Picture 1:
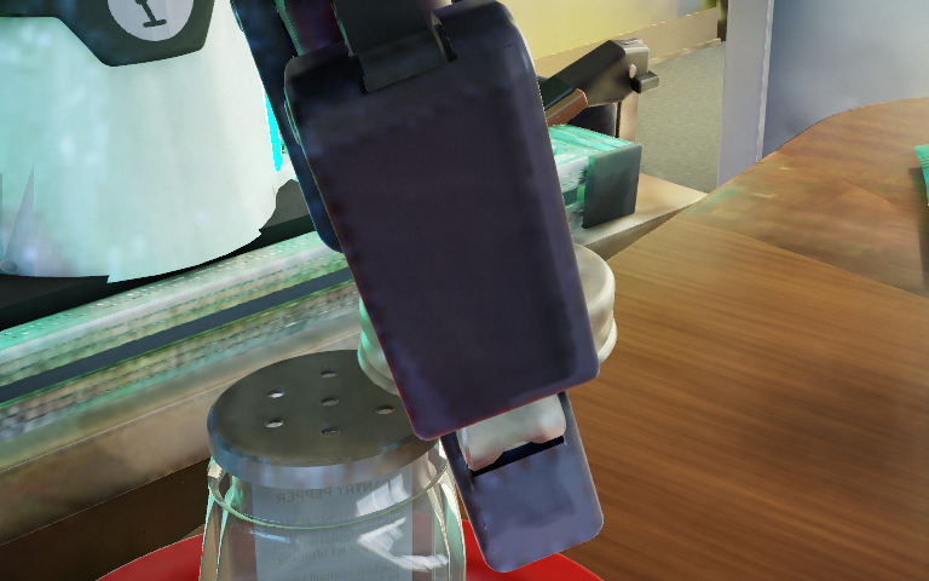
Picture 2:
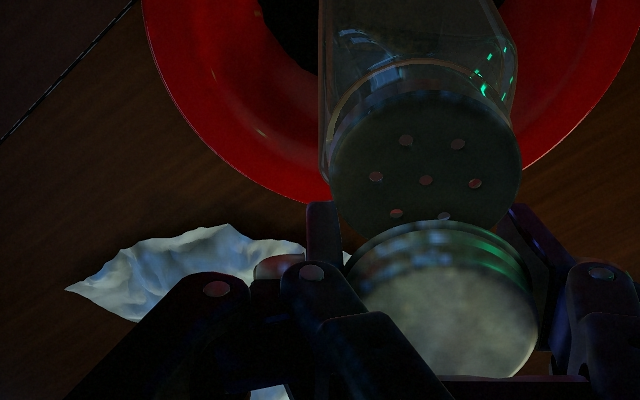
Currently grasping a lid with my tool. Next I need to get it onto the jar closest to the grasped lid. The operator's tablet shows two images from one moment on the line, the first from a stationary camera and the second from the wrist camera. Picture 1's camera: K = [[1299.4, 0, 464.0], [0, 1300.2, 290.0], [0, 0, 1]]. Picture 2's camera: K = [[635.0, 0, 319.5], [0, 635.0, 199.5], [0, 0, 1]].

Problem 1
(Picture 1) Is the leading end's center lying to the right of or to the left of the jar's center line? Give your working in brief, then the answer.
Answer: Leading end at (488, 341), jar at (330, 400)
Gap along the axis ≈ 5.7 mm
Pushed straight on, it lands at (488, 369)
Its miss has a component of 159.4 px to the right
Scale that way ≈ 5.62 px/mm
Offset = 159.4 / 5.62 = 28.4 mm
So: right

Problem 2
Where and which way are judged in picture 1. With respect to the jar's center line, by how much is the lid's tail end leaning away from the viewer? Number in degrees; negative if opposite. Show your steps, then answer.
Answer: If it were straight, the lid would be seen about 64° from end-on
It's seen about 62° from end-on
Its tail end leans 64 - 62 = 2° toward the viewer, so its leading end points away from the viewer
So: -2

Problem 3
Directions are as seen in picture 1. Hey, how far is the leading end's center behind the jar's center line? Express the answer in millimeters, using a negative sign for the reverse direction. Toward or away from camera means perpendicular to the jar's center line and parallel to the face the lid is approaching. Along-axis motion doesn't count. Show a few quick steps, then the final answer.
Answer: Picture 1: leading end at (488, 341), jar at (330, 400)
Picture 2: leading end at (433, 298), jar at (425, 182)
Let g be the gap along the axis, d the offset away from picture 1's camera, and s the offset to the right in picture 1
s ≈ 28.3 mm
In picture 1 it looks 8.1 mm out along the axis: 0.88 g + 0.48 d - 0.03 s = 8.1
In picture 2 it looks -5.2 mm across the axis (right is positive): 0.89 d - 0.45 s = -5.2
Solving: g = 5.6 mm, d = 8.5 mm
So: 8.5
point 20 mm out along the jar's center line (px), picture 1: (322, 295)
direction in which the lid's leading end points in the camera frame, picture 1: [0.05, 0.90, 0.43]
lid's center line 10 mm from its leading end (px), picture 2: (440, 331)
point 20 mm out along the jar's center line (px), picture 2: (442, 246)
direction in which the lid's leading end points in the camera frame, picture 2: [-0.01, -0.59, 0.81]
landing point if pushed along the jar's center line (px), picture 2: (429, 280)
